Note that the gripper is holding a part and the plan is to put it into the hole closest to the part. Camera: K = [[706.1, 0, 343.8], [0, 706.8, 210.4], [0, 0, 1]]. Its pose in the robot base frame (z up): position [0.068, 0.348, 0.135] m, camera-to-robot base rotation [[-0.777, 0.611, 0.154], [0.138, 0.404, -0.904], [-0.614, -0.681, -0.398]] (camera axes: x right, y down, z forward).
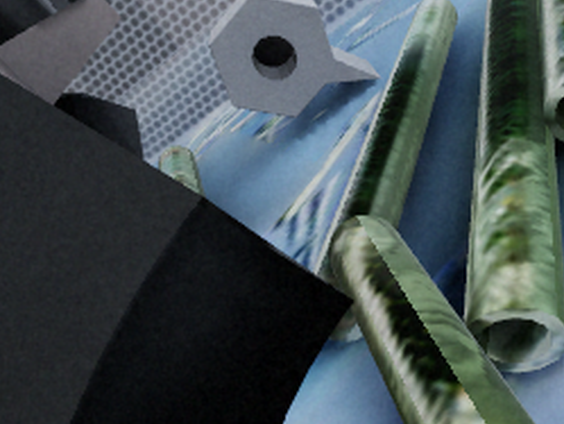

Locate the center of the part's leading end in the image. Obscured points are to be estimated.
(364, 249)

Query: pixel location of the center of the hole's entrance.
(274, 58)

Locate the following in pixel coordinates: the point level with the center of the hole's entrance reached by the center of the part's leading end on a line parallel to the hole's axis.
(303, 82)

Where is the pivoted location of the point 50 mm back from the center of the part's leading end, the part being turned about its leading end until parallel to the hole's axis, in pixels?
(395, 335)

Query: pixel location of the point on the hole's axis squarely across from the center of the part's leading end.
(310, 209)

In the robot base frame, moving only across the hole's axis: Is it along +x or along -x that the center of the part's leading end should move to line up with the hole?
+x

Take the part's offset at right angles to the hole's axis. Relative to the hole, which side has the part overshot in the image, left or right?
Right

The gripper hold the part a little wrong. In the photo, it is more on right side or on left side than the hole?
Right side

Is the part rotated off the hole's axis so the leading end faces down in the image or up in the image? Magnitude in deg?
down, 2°

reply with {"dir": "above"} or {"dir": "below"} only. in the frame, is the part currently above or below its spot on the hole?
{"dir": "below"}

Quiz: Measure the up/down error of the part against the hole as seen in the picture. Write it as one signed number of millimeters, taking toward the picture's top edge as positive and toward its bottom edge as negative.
-15 mm

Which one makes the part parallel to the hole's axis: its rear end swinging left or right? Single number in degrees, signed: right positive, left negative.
-5

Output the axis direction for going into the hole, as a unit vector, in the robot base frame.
[0.00, -1.00, 0.00]

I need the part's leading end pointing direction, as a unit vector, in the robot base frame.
[0.09, -1.00, 0.03]

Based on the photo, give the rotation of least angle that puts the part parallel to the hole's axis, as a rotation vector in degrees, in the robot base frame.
[2, 0, -5]

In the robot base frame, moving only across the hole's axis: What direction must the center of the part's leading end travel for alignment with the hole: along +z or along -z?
+z
